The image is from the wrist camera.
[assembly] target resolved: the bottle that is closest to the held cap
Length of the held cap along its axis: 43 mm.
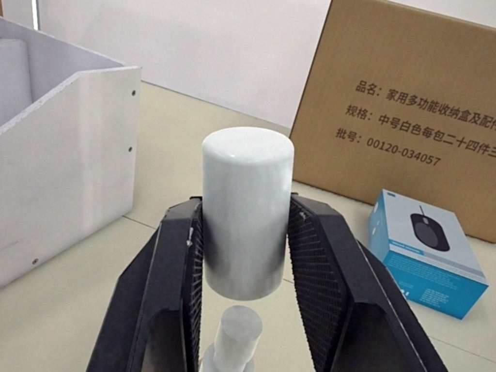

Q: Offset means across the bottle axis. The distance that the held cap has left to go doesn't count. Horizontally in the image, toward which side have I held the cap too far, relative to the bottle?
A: The left.
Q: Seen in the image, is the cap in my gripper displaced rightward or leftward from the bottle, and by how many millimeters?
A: Leftward, 4 mm
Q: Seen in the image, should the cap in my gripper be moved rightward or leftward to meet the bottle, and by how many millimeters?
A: Rightward, 4 mm
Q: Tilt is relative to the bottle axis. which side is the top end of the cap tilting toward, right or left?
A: left
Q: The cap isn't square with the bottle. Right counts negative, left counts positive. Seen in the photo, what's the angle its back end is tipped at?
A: 11°
